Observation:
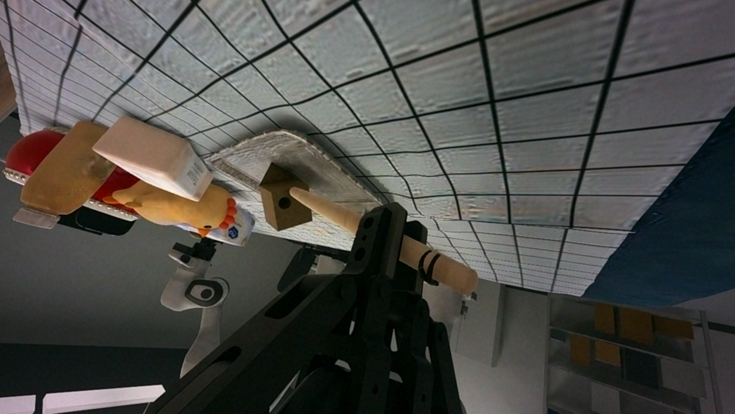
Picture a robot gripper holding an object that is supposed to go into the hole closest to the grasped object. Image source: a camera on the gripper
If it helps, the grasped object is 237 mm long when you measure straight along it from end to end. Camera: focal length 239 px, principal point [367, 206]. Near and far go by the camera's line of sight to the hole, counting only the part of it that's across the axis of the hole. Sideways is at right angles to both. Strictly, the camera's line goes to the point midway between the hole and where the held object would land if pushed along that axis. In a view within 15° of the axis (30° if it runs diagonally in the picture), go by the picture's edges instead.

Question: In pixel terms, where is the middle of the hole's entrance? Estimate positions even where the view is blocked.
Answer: [284, 203]
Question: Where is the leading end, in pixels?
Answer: [294, 191]
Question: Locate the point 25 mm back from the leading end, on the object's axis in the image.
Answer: [300, 194]
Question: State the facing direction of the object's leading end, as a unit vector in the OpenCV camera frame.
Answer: [-0.52, -0.19, 0.83]
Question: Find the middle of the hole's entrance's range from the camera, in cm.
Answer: 30.5 cm
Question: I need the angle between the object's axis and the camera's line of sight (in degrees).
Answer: 17
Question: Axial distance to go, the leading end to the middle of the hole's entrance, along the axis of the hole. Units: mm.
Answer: Unclear at this size: about 0 to 30 mm. A closer look would settle it.
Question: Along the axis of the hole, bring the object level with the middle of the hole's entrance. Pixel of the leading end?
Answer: [291, 190]
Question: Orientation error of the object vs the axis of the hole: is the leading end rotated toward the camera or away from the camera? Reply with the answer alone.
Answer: away
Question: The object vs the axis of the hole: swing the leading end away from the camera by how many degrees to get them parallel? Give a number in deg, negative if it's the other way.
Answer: -9
